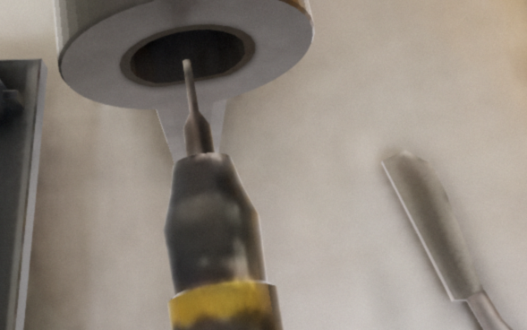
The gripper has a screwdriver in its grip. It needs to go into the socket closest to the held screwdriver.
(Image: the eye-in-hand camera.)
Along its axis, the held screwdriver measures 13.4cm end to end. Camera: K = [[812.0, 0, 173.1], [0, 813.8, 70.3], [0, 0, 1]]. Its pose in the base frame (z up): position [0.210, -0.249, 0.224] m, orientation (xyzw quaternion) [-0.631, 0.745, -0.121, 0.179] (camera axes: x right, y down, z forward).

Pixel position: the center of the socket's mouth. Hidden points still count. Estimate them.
x=187, y=58
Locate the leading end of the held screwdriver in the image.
x=186, y=60
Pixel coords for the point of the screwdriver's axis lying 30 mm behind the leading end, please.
x=215, y=253
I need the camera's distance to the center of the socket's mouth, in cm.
12.9 cm
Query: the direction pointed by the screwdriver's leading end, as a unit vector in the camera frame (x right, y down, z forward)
[-0.13, -0.90, 0.42]
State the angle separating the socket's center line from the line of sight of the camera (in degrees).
64°
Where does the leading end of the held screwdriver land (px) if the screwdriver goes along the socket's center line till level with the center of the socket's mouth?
x=185, y=52
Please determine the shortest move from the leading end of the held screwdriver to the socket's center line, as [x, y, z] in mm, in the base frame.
[0.0, -0.2, -2.3]
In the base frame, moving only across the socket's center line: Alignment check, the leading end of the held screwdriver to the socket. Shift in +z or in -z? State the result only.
-z
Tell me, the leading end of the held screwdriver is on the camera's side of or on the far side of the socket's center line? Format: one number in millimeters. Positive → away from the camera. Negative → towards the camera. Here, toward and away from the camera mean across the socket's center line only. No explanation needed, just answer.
-2
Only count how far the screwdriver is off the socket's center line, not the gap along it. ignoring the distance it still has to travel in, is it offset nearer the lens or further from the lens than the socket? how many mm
nearer the lens, 2 mm
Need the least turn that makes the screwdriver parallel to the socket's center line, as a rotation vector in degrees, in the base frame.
[0, 0, 1]
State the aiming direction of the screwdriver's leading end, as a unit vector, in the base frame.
[1.00, -0.01, 0.00]
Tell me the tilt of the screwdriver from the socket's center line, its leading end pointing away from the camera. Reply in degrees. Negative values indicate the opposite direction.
0
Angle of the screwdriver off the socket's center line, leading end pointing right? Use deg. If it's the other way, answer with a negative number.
1
